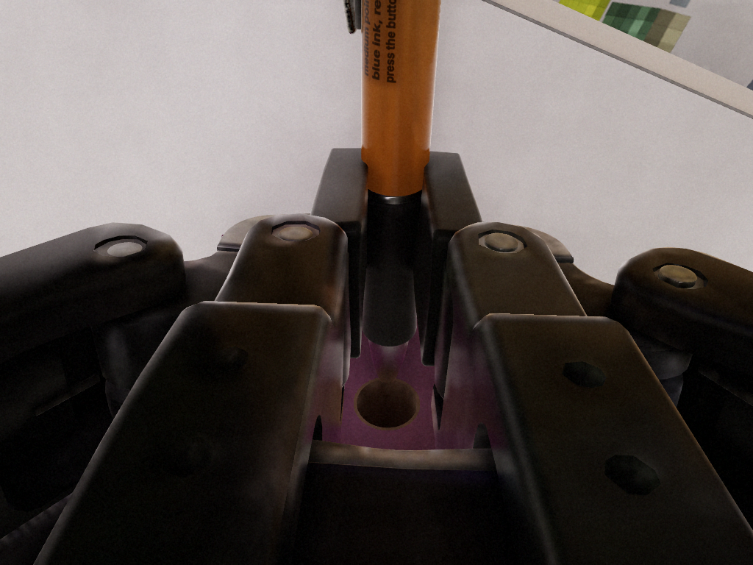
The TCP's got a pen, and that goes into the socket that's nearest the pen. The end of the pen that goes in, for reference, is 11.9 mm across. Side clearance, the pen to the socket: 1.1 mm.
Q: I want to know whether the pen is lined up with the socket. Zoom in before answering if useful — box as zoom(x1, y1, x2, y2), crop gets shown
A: zoom(240, 270, 500, 530)
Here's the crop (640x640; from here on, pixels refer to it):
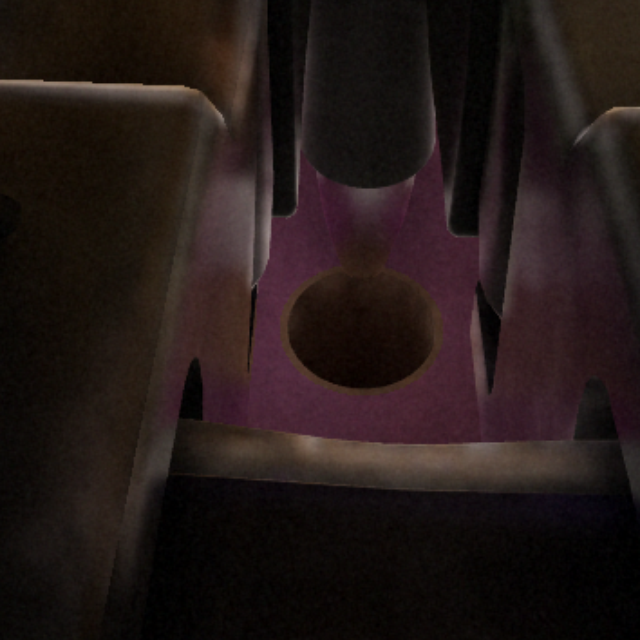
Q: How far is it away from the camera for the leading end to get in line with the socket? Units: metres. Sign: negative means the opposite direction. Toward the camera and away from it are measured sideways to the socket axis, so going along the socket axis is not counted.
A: -0.0038
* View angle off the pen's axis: 40 deg
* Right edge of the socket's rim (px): (435, 330)
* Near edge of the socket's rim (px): (359, 388)
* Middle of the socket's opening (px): (361, 327)
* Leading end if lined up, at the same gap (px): (362, 297)
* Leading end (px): (362, 266)
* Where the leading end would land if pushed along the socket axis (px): (361, 295)
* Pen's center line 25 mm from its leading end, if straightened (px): (369, 71)
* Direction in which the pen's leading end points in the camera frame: [-0.01, 0.76, 0.65]
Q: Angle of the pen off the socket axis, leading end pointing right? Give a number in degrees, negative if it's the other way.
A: 0
